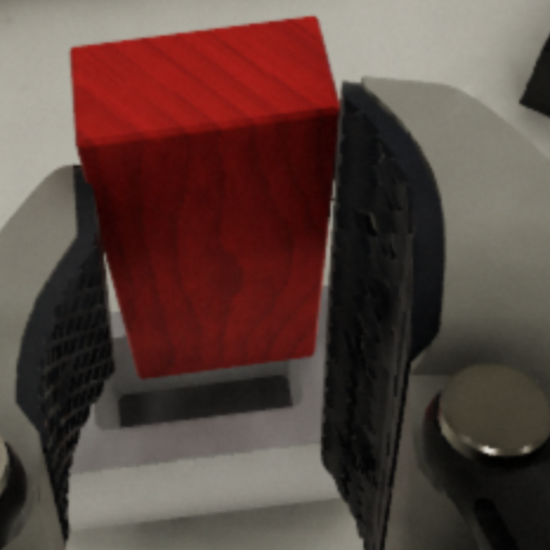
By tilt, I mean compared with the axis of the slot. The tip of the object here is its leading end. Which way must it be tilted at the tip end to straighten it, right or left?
right
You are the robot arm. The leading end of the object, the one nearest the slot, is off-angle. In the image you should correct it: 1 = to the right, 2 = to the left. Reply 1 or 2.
1
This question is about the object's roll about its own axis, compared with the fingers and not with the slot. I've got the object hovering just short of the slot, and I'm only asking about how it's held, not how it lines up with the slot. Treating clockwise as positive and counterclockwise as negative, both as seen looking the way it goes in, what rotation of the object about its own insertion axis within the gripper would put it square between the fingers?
6°
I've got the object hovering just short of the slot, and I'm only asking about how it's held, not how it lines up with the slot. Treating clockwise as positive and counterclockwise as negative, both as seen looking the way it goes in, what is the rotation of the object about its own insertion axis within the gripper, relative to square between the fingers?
-6°
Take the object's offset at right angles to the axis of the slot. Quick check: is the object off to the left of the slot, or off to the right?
It's off to the right.
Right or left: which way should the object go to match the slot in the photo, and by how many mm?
Left, 5.2 mm
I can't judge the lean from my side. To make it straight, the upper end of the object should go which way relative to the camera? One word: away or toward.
toward
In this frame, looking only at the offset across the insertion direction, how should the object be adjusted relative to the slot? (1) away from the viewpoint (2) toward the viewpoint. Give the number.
2
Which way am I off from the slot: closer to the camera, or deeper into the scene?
Deeper into the scene.
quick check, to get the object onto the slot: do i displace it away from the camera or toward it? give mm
toward the camera, 1.6 mm
